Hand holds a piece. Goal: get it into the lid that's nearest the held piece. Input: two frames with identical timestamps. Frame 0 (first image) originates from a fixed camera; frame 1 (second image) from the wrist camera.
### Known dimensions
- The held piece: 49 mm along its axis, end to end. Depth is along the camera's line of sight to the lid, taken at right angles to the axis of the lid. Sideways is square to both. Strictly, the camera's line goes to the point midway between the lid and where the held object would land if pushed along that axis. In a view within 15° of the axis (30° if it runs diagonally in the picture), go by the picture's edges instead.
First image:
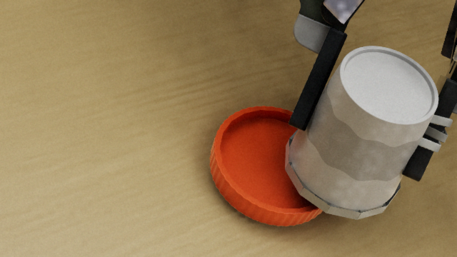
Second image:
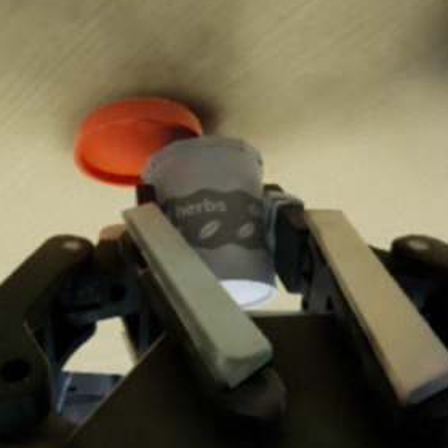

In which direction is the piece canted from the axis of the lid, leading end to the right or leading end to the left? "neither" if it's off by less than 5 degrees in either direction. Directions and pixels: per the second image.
neither

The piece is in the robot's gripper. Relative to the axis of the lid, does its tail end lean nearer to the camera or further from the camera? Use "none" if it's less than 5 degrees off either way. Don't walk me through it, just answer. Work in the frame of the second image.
none

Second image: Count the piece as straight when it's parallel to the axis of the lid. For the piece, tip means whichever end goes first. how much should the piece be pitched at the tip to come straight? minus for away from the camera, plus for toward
+2°
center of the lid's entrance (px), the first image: (278, 157)
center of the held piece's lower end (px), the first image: (340, 170)
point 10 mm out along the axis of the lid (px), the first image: (286, 142)
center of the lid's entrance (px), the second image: (139, 156)
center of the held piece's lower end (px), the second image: (200, 169)
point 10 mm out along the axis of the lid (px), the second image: (140, 179)
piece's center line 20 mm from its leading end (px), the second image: (207, 216)
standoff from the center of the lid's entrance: 7.4 mm
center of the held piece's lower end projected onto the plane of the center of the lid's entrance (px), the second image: (198, 153)
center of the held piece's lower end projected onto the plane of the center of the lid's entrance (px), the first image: (334, 181)
